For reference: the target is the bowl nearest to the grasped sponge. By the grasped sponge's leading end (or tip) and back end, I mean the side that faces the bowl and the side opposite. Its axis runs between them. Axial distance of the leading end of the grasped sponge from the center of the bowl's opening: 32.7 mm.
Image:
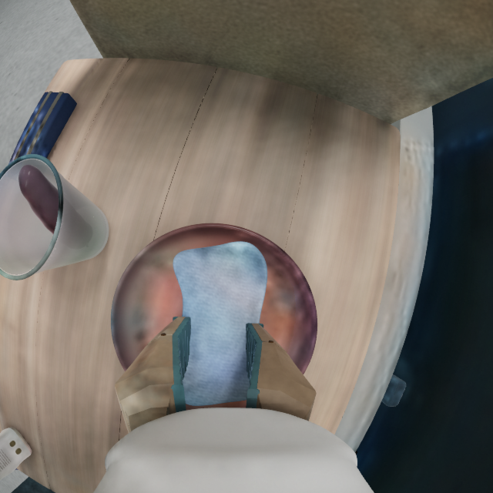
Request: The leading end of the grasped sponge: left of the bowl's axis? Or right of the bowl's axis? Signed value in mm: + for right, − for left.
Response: 7.9
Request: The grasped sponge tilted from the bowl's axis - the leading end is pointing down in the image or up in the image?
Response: down
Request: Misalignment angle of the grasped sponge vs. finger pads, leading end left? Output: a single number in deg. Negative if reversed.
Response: -1
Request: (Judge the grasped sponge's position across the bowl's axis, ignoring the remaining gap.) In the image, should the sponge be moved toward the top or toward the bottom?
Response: Bottom
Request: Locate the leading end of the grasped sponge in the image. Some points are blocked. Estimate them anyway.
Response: x=220, y=324
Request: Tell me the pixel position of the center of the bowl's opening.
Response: x=212, y=333
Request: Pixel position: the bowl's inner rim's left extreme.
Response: x=113, y=328
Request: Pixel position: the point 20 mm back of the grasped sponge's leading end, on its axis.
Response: x=219, y=325
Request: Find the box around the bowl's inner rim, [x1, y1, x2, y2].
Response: [113, 227, 313, 420]
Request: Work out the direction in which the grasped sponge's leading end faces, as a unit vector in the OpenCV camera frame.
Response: [-0.09, 0.25, 0.97]
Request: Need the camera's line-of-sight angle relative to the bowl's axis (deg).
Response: 16 degrees
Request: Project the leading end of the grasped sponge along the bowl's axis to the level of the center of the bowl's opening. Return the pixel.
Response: x=220, y=315
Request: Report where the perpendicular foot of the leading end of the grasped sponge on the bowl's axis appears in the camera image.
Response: x=210, y=344
